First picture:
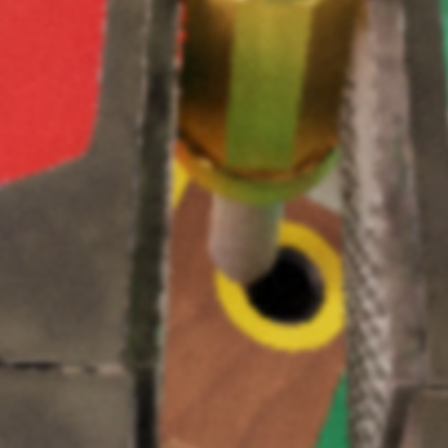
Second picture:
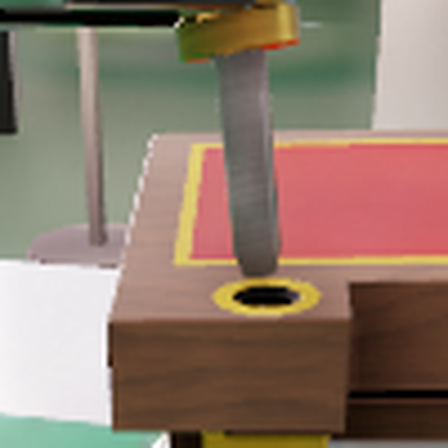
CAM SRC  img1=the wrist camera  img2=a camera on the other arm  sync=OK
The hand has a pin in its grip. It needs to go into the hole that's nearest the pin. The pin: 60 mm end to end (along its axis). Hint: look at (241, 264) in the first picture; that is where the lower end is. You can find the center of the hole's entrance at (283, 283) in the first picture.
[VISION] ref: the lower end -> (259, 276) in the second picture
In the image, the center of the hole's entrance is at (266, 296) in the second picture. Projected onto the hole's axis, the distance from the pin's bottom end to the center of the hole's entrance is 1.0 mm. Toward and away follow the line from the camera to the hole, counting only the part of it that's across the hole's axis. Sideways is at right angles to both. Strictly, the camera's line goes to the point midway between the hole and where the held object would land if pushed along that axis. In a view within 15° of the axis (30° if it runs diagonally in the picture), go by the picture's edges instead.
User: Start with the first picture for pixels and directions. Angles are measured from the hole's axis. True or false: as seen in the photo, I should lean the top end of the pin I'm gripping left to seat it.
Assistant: False
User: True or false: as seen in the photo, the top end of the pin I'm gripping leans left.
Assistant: True
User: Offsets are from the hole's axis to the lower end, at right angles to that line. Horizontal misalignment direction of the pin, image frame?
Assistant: left
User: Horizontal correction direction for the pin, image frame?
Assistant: right
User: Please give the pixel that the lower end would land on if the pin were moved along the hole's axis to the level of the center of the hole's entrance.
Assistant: (238, 269)
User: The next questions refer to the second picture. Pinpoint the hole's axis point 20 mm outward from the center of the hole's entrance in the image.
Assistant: (271, 113)
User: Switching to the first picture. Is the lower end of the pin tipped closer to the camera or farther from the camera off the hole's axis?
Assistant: farther
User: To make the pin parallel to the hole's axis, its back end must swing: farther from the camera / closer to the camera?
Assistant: farther
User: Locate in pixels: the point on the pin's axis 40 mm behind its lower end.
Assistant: (268, 11)
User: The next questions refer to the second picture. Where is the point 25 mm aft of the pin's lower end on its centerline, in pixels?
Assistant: (238, 43)
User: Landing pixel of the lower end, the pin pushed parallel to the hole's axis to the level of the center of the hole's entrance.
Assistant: (259, 284)
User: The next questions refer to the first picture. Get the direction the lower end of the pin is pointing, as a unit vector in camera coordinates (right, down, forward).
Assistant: [-0.03, 0.56, 0.83]
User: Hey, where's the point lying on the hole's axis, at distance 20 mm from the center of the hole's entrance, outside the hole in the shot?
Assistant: (356, 171)
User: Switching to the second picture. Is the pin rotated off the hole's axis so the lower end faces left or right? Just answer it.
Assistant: right
